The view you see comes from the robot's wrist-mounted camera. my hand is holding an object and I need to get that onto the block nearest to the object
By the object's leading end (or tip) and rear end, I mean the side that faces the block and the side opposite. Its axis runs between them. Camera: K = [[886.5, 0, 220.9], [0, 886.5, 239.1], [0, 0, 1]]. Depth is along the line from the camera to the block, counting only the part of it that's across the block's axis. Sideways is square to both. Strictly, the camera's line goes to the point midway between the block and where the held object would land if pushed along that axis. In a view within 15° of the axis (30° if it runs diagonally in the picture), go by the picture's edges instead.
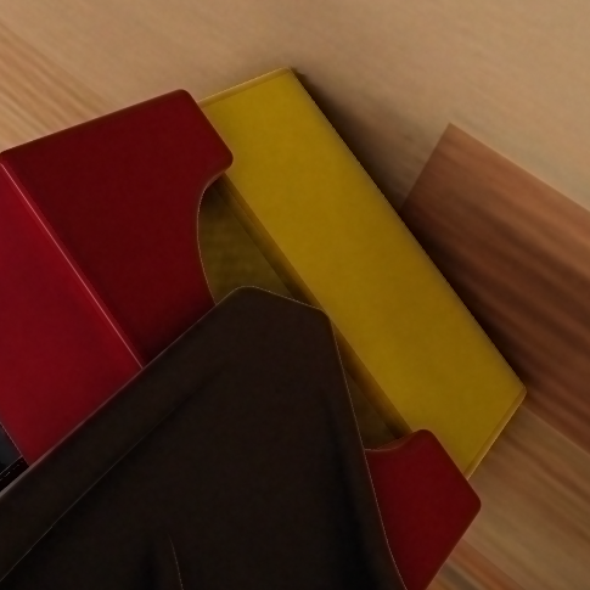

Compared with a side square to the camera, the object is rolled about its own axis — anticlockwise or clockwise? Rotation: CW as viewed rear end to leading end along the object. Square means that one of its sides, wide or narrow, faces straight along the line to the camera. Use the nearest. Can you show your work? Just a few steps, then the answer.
Across its leading end, its midline runs from (128, 146) to (401, 533)
Square to the camera, that would run from (124, 152) to (408, 531)
So it's rolled about 3° clockwise
So: Clockwise

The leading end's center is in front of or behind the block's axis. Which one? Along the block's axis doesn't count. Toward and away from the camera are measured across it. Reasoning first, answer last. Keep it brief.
Leading end at (261, 336), block at (243, 347)
Gap along the axis ≈ 1.6 mm
Pushed straight on, it lands at (268, 330)
Its miss has a component of 30.2 px toward the viewer
Scale that way ≈ 5.34 px/mm
Offset = 30.2 / 5.34 = 5.7 mm
So: In front

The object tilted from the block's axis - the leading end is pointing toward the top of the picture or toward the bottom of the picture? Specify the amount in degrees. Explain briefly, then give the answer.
Leading end at (261, 336)
10 mm back along its center line: (215, 371)
If it were straight, that would be at (216, 371)
The difference has a component of 1.3 px toward the top of the picture
At about 8.29 px/mm, that's 1.3 / 8.29 = 0.2 mm
Its rear end leans asin(0.2 / 10) = 1° that way, so its leading end points toward the bottom of the picture
So: Down, 1°

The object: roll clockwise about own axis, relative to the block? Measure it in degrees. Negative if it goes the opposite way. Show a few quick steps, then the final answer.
Across its leading end, its midline runs from (128, 146) to (401, 533)
Matched to the block, that would run from (128, 146) to (400, 534)
So it's rolled about 0°
So: 0
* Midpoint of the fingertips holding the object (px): (195, 358)
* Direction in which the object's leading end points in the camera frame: [0.60, -0.35, 0.73]
